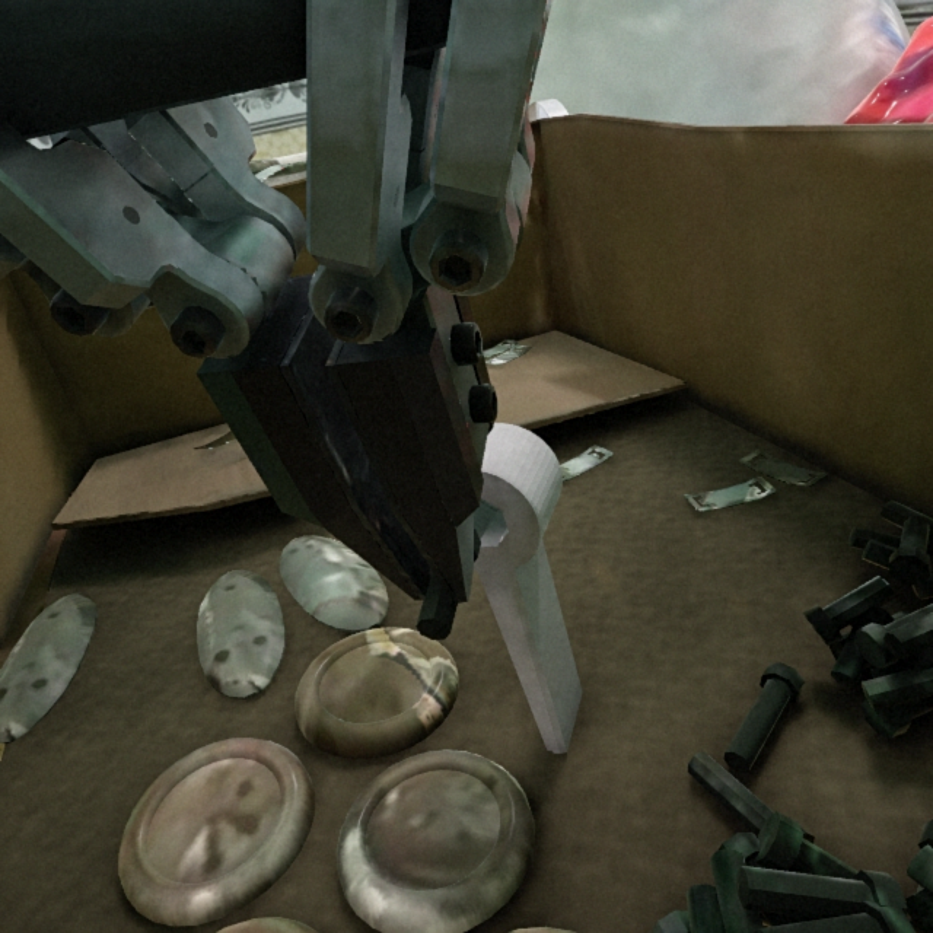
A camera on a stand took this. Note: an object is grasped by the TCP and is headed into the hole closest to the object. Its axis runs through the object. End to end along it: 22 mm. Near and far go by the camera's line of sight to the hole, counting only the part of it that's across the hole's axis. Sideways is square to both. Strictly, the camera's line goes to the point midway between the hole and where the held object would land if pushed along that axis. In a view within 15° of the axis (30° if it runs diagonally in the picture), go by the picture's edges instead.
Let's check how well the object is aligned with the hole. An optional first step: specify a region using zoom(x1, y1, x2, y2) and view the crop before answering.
zoom(360, 430, 560, 630)
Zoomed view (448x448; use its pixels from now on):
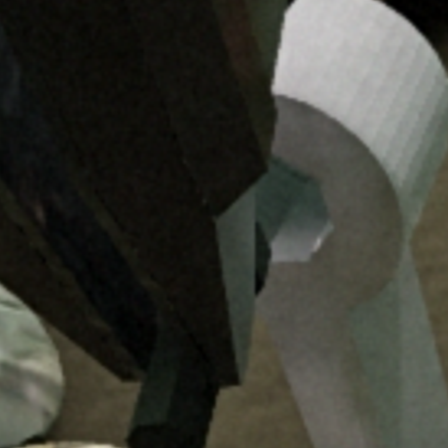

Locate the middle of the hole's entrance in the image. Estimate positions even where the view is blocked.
(267, 209)

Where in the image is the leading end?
(218, 242)

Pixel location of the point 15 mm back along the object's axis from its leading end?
(181, 380)

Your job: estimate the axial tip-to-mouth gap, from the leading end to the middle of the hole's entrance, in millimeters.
7 mm

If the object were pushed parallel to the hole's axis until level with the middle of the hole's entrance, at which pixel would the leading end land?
(245, 197)

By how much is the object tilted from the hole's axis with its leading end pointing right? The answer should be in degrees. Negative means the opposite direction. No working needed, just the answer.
-10.9

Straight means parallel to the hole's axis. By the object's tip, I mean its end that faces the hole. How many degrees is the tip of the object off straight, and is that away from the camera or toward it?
5.2°, toward the camera
